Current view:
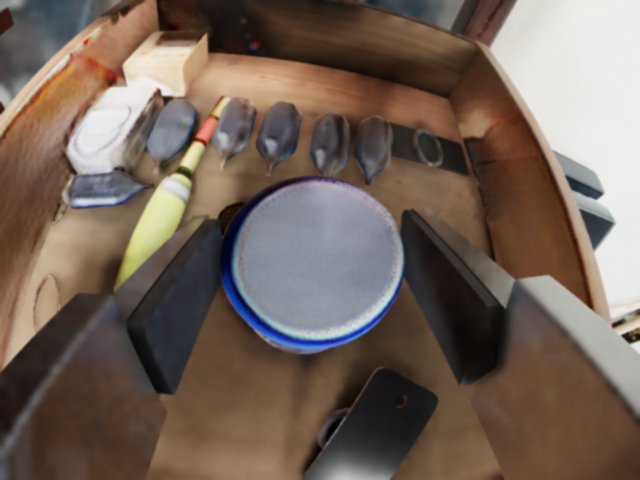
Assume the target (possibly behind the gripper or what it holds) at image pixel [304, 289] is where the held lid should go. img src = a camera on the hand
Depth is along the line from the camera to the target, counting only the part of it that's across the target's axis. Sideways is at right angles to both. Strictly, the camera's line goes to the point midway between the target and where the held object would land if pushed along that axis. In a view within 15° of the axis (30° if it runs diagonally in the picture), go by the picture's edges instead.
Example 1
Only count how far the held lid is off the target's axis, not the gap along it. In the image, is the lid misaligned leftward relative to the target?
Yes
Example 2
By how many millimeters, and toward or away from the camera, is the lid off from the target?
3.4 mm toward the camera.
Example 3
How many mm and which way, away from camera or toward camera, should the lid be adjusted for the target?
3.4 mm away from the camera.
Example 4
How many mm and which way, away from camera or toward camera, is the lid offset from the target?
3.4 mm toward the camera.
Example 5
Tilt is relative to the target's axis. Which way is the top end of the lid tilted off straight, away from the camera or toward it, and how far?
Toward the camera, 4 degrees
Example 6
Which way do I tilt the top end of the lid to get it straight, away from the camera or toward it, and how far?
Away from the camera, 4 degrees
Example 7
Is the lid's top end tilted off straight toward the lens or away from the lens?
Toward the lens, 4 degrees.
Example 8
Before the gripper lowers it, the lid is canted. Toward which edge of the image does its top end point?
Left
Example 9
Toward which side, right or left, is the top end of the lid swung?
left
